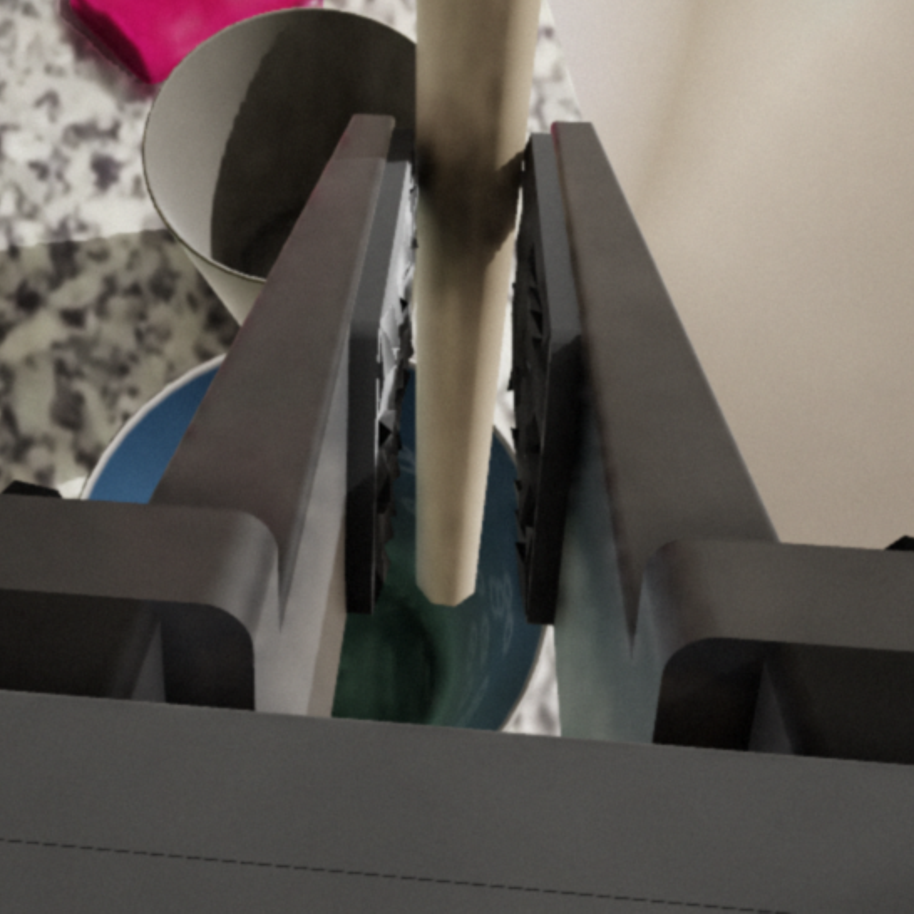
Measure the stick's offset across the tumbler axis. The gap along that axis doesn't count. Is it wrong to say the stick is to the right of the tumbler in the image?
No

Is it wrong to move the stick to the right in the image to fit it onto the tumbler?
Yes

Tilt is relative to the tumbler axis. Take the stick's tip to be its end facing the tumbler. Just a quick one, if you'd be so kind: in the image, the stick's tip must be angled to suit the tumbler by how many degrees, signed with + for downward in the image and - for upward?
-8°

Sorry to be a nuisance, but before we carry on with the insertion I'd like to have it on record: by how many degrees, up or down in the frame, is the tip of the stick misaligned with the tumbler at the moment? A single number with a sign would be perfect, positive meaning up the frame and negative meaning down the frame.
-8°

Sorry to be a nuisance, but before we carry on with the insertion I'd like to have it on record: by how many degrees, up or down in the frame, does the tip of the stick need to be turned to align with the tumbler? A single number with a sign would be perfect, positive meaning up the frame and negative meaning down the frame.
+8°

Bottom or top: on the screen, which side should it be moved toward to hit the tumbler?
top

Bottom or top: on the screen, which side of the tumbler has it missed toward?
bottom
